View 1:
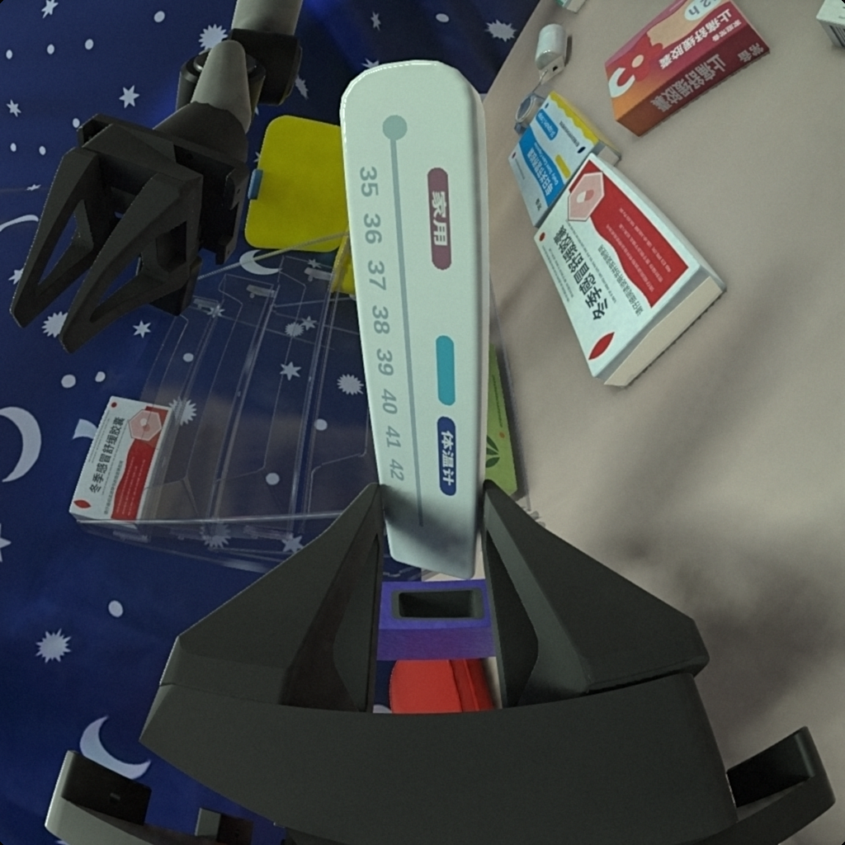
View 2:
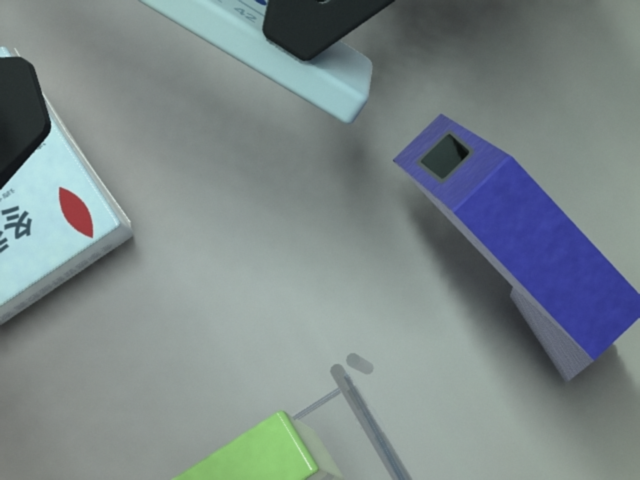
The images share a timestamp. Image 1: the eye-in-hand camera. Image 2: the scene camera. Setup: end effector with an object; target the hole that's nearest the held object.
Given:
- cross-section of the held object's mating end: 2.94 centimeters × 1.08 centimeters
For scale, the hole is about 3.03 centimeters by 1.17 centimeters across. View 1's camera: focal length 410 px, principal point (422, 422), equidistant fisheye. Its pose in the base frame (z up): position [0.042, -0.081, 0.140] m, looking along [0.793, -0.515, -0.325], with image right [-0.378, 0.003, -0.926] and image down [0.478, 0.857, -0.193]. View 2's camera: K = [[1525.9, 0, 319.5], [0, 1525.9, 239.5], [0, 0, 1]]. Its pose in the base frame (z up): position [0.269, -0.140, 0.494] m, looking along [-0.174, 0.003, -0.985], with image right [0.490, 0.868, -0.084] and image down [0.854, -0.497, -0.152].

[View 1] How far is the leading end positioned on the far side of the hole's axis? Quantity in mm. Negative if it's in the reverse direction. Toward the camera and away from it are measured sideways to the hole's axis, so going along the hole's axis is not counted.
4.7
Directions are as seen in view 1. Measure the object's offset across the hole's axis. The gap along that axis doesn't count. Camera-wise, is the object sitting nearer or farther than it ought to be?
farther
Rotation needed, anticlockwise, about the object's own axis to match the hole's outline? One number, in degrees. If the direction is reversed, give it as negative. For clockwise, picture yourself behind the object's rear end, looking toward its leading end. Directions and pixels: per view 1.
19
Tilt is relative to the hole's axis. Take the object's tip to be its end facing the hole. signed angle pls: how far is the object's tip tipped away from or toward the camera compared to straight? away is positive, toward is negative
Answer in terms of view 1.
-15°
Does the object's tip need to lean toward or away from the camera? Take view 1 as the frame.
It needs to lean away from the camera.
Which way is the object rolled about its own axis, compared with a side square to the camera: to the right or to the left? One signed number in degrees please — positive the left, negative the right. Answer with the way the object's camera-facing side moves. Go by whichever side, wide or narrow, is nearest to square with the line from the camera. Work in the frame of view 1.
20
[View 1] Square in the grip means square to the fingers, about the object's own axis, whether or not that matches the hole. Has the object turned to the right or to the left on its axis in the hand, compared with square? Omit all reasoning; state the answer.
left
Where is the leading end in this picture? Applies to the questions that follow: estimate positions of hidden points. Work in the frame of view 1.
(435, 563)
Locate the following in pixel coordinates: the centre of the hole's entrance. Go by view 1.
(437, 605)
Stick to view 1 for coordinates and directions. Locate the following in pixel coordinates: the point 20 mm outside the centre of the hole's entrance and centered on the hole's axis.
(436, 585)
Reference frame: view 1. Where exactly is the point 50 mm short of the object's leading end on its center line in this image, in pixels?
(429, 435)
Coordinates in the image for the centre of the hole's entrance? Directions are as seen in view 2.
(445, 155)
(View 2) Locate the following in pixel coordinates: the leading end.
(364, 94)
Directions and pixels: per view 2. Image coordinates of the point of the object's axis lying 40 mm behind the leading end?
(241, 19)
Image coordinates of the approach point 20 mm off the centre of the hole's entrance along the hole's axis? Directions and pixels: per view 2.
(398, 105)
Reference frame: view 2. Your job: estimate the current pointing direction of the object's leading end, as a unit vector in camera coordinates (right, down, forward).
[0.84, 0.49, 0.23]
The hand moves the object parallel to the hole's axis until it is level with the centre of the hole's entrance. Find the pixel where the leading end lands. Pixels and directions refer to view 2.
(433, 167)
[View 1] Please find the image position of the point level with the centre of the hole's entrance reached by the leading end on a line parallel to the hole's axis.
(437, 594)
